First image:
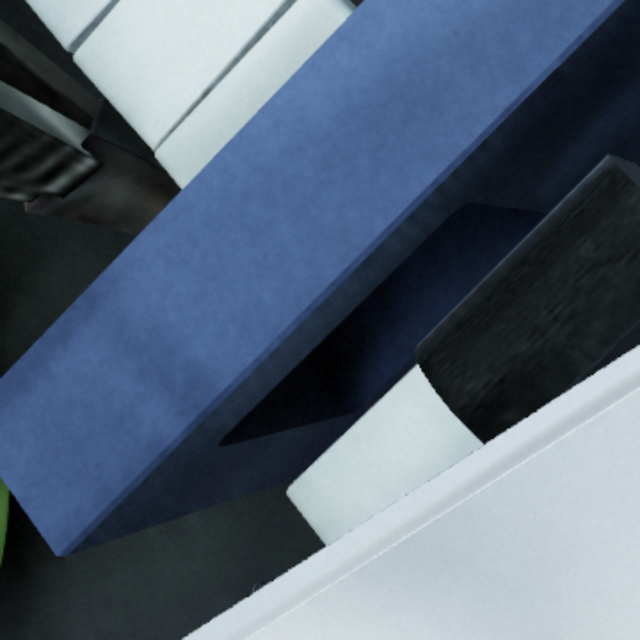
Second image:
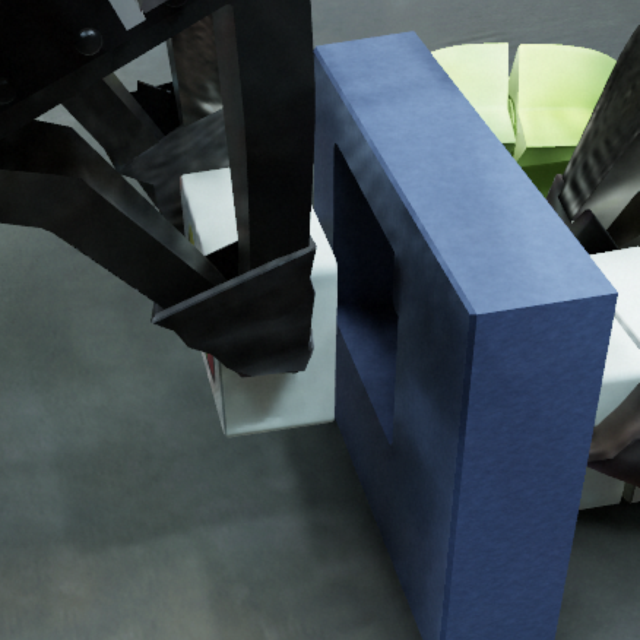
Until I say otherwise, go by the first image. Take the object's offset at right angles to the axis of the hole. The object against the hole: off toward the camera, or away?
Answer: toward the camera
